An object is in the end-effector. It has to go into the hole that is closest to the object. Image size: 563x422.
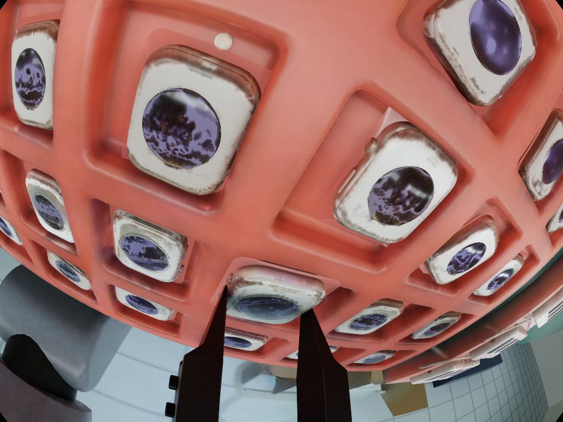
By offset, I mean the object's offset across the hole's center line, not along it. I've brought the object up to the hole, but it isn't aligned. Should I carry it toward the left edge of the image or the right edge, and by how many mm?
The right edge, 7.0 mm

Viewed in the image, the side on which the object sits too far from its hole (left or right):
Left

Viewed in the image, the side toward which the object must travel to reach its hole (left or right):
Right

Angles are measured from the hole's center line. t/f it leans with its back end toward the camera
false

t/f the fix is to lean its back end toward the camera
true

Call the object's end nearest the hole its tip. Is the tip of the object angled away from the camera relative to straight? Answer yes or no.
no

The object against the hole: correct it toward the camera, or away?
away

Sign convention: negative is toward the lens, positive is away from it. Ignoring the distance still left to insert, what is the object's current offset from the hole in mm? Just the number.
-21.0

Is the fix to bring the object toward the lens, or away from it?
Away from the lens, 21.0 mm.
